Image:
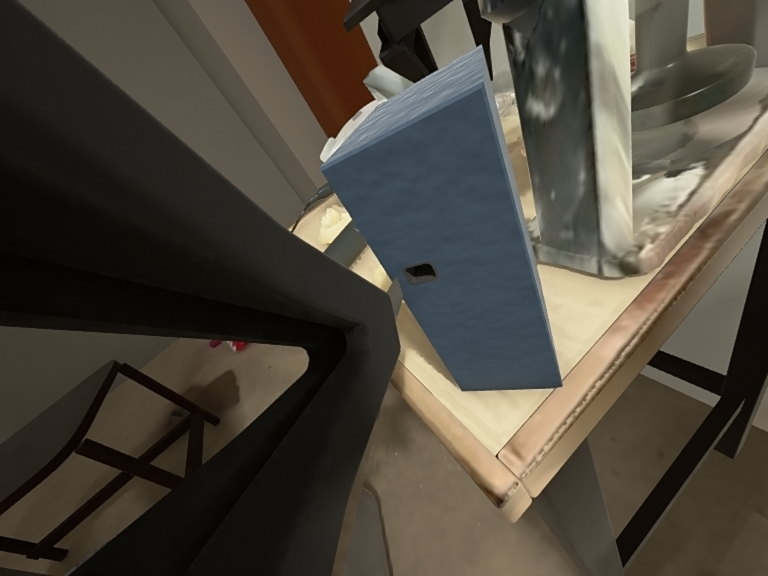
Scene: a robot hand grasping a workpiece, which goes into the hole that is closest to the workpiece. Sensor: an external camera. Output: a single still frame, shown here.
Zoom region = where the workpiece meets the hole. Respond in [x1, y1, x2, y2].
[340, 200, 470, 330]
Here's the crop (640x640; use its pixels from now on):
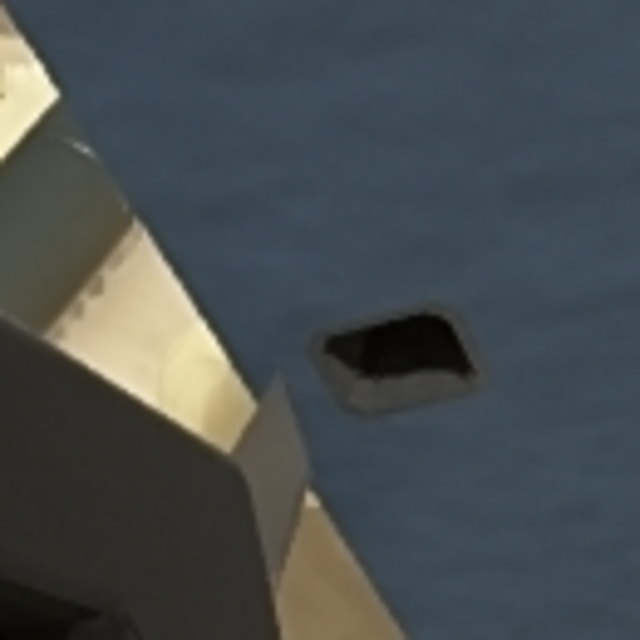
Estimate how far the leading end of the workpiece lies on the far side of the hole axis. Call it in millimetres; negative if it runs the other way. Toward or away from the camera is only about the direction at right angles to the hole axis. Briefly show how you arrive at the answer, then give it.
Leading end at [284, 371], hole at [397, 363]
Gap along the axis ≈ 0.9 mm
Pushed straight in, it lands at [287, 361]
Its miss has a component of 24.4 px farther from the camera
Scale that way ≈ 12.78 px/mm
Offset = 24.4 / 12.78 = 1.9 mm
Answer: +1.9
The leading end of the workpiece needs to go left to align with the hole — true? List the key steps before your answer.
Leading end at [284, 371], hole at [397, 363]
Gap along the axis ≈ 0.9 mm
Pushed straight in, it lands at [287, 361]
Its miss has a component of 106.9 px left
Scale that way ≈ 17.26 px/mm
Offset = 106.9 / 17.26 = 6.2 mm
Answer: No
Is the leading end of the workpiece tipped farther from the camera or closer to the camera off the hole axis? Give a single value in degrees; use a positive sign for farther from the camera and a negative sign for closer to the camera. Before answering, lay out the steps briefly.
Leading end at [284, 371]
10 mm back along its center line: [247, 508]
If it were straight, that would be at [248, 494]
The difference has a component of 14.3 px farther from the camera
At about 12.35 px/mm, that's 14.3 / 12.35 = 1.2 mm
Its back end leans asin(1.2 / 10) = 7° that way, so its leading end points closer to the camera
Answer: -7
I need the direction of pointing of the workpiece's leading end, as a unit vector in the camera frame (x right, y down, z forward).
[0.23, -0.76, 0.60]
